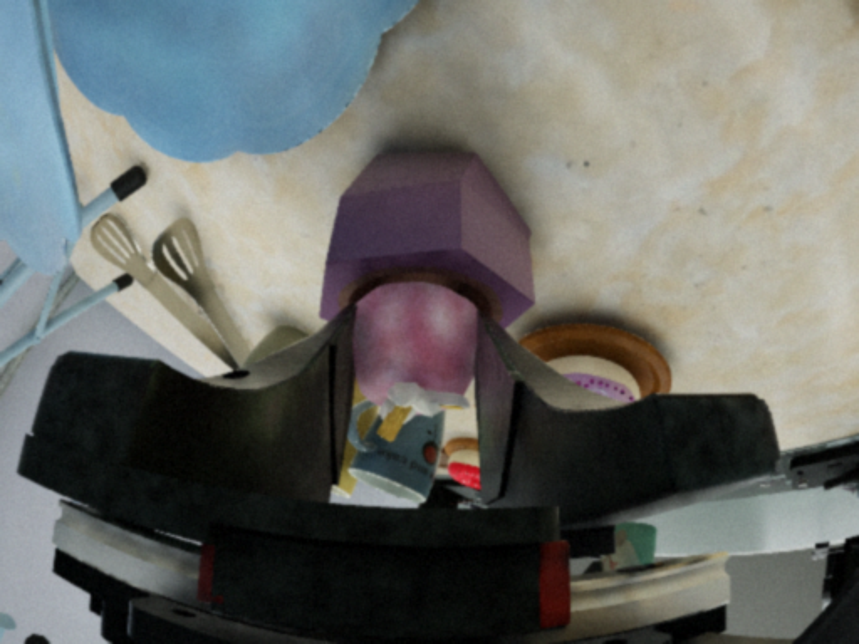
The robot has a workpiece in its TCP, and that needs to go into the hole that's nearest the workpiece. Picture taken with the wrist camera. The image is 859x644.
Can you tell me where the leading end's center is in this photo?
(416, 324)

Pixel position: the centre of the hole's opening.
(419, 311)

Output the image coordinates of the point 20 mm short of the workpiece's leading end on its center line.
(413, 366)

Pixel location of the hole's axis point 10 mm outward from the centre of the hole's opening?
(418, 334)

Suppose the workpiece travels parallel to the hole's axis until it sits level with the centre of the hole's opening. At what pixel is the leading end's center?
(417, 311)

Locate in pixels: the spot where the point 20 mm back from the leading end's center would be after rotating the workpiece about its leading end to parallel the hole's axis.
(413, 371)

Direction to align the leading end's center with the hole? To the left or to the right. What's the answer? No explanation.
Right

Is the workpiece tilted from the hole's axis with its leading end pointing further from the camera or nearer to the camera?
Further

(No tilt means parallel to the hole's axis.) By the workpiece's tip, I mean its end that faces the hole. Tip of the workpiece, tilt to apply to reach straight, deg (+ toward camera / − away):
12°
